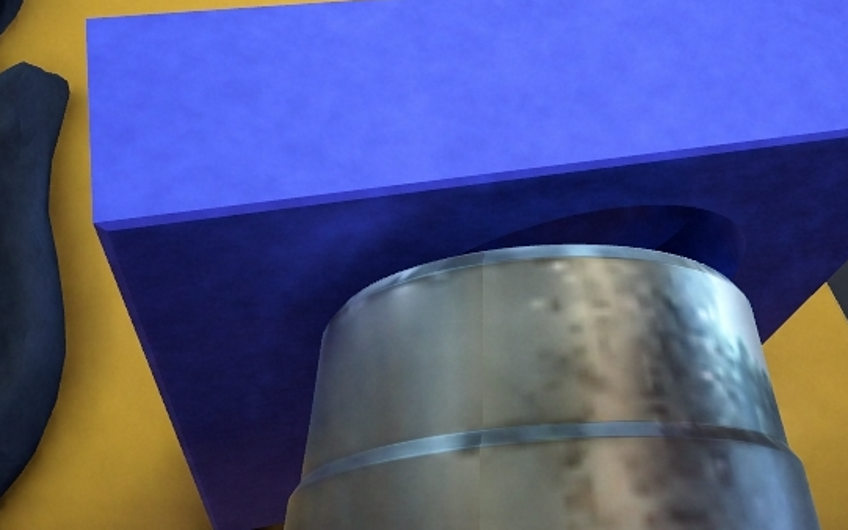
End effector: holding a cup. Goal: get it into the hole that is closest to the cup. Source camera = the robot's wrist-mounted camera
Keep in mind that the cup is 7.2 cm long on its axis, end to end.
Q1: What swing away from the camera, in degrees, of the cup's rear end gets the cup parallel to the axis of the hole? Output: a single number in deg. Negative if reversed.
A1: -1

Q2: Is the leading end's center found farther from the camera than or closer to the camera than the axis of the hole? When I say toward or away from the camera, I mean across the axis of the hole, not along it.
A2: closer

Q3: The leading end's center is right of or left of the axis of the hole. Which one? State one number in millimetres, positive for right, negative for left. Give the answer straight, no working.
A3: -3

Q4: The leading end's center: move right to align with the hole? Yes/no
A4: yes

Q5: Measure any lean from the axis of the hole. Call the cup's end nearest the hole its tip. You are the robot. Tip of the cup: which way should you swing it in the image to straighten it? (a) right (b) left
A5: b

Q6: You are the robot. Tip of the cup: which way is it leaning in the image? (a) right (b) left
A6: a

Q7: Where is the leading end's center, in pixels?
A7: [536, 322]

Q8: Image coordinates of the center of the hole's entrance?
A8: [560, 305]

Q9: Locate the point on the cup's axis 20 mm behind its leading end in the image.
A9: [548, 504]

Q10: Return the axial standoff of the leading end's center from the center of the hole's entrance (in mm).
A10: 7 mm

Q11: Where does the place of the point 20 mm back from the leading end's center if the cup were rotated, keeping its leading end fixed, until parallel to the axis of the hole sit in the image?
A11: [583, 497]

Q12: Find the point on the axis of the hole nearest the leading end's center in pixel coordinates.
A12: [574, 355]

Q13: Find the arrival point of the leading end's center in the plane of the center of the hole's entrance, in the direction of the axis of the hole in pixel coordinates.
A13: [522, 266]
